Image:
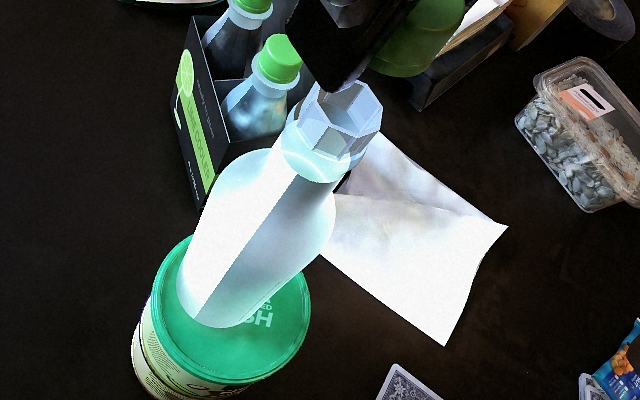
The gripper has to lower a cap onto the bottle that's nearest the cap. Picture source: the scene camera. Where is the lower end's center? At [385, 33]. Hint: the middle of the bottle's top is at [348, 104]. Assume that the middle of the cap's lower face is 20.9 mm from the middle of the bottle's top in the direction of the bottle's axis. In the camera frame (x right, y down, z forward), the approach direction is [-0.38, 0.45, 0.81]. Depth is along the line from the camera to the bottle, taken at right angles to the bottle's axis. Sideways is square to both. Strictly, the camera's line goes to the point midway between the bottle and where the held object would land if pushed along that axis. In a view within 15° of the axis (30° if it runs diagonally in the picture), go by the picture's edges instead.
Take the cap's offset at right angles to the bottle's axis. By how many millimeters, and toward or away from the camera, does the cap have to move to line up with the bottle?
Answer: 7 mm toward the camera.
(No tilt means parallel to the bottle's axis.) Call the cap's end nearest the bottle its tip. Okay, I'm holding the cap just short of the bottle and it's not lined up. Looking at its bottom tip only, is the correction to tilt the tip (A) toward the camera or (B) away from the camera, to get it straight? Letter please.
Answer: A
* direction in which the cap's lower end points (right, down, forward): [-0.33, 0.43, 0.84]
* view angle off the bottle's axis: 46°
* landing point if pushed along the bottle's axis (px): [350, 85]
